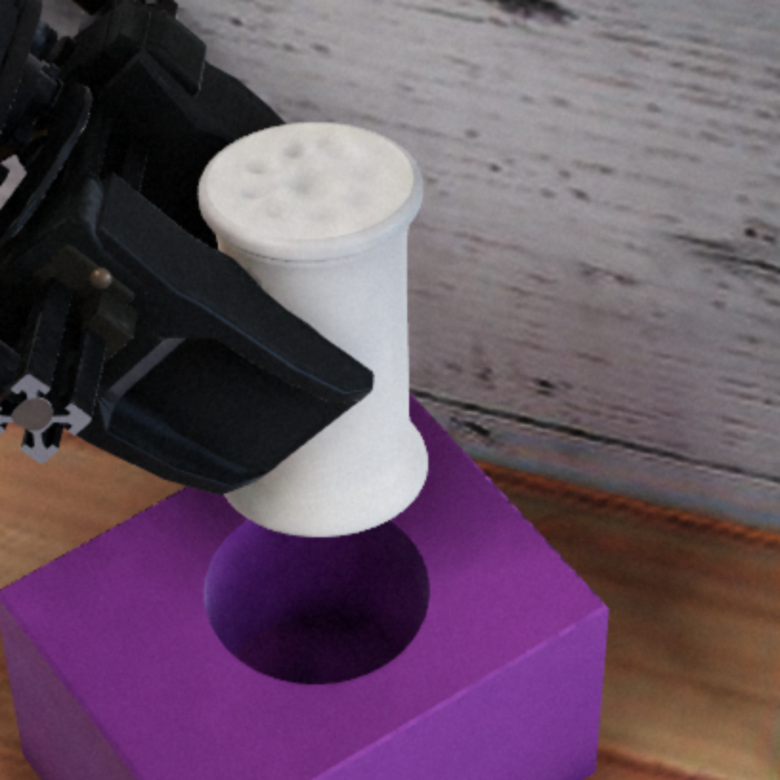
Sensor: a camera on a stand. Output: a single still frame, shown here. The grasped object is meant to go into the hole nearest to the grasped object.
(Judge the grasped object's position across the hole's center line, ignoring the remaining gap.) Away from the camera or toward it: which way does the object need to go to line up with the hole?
toward
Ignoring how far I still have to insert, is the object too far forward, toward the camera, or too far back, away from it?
It's too far back.
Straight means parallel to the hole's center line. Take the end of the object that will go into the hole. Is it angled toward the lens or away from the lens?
Toward the lens
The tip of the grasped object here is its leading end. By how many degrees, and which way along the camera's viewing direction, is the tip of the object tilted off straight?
13° toward the camera
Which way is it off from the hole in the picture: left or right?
Right
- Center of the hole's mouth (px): (316, 590)
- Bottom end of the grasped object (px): (322, 473)
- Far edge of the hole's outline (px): (313, 499)
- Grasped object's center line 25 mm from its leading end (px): (316, 333)
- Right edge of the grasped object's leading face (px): (427, 469)
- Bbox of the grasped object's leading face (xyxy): [217, 408, 427, 541]
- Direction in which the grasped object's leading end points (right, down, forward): [0.06, 0.79, 0.61]
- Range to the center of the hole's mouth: 46.2 cm
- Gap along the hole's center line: 15.5 mm
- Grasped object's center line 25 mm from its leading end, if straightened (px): (318, 363)
